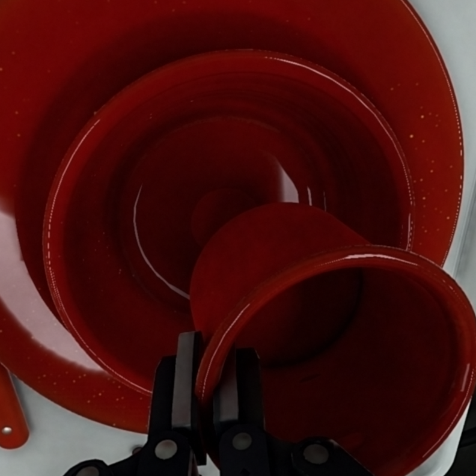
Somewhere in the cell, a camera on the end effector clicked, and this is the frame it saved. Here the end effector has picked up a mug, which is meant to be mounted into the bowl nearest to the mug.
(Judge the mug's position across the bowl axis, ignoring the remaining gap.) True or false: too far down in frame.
True

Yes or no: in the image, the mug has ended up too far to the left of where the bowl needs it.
No

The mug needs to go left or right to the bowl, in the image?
Left

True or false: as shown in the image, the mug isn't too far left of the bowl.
True

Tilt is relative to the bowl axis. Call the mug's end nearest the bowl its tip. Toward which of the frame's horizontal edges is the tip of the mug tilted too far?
Toward the bottom edge

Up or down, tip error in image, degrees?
Down 5°

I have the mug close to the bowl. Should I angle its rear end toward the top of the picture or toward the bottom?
Bottom

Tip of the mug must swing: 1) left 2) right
1

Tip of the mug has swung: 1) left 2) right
2

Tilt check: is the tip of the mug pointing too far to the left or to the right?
right
